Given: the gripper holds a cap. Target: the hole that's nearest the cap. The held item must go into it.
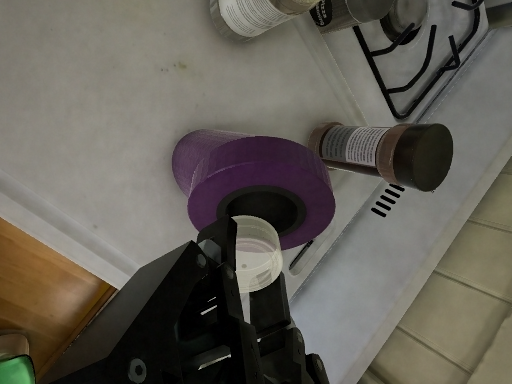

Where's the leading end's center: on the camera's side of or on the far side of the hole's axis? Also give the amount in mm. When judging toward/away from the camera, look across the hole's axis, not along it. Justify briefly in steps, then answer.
Leading end at (242, 244), hole at (261, 215)
Gap along the axis ≈ 22.7 mm
Pushed straight in, it lands at (243, 214)
Its miss has a component of 0.8 px towards the camera
Scale that way ≈ 0.94 px/mm
Offset = 0.8 / 0.94 = 0.9 mm
Answer: camera's side, 0.9 mm
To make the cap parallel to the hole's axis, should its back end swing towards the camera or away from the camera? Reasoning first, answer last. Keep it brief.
Leading end at (242, 244)
10 mm back along its center line: (243, 256)
If it were straight, that would be at (242, 259)
The difference has a component of 2.5 px towards the camera
At about 0.88 px/mm, that's 2.5 / 0.88 = 2.8 mm
Its back end leans asin(2.8 / 10) = 16° that way, so its leading end points away from the camera
Answer: away
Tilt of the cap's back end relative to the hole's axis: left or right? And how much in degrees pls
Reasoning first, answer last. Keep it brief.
Leading end at (242, 244)
10 mm back along its center line: (243, 256)
If it were straight, that would be at (242, 259)
The difference has a component of 1.1 px right
At about 1.74 px/mm, that's 1.1 / 1.74 = 0.6 mm
Its back end leans asin(0.6 / 10) = 3° that way, so its leading end points left
Answer: right, 3°
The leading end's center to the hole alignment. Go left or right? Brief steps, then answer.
Leading end at (242, 244), hole at (261, 215)
Gap along the axis ≈ 22.7 mm
Pushed straight in, it lands at (243, 214)
Its miss has a component of 17.6 px left
Scale that way ≈ 1.54 px/mm
Offset = 17.6 / 1.54 = 11.4 mm
Answer: right
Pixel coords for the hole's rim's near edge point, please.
(262, 191)
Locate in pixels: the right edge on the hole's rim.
(297, 215)
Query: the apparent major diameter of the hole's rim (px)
73 px
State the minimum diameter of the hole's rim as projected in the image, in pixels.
45 px
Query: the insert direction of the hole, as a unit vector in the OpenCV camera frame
[0.00, -0.75, 0.66]
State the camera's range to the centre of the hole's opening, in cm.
20.4 cm
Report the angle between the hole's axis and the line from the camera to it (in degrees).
53°
